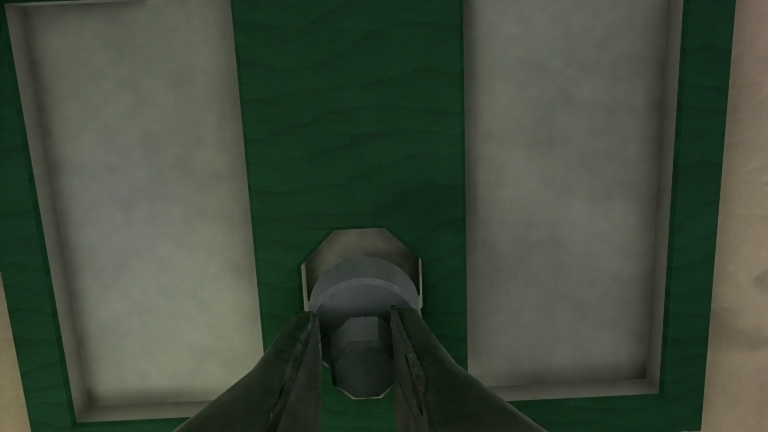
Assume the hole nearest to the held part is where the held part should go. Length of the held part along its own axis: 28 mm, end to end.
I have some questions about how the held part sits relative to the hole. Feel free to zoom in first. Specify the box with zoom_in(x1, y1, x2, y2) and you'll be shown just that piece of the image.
zoom_in(230, 150, 470, 390)
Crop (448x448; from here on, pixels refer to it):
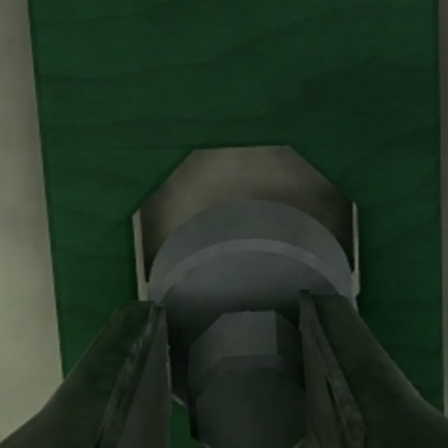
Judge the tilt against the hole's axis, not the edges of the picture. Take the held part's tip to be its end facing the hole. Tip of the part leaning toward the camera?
Yes
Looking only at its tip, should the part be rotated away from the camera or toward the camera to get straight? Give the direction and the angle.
Away from the camera, 8°
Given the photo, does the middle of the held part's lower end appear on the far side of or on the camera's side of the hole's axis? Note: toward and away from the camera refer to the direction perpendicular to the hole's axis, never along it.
Far side
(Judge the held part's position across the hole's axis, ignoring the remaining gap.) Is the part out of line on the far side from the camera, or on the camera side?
On the far side from the camera, 3.1 mm.
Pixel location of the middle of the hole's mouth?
[247, 257]
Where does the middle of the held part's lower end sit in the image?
[250, 287]
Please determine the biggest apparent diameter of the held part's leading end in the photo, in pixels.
203 px
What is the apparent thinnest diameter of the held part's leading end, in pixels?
177 px
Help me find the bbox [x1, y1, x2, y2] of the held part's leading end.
[149, 196, 351, 373]
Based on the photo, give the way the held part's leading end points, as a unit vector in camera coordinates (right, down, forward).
[-0.04, -0.37, 0.93]
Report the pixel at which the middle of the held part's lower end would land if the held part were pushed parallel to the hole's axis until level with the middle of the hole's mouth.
[251, 279]
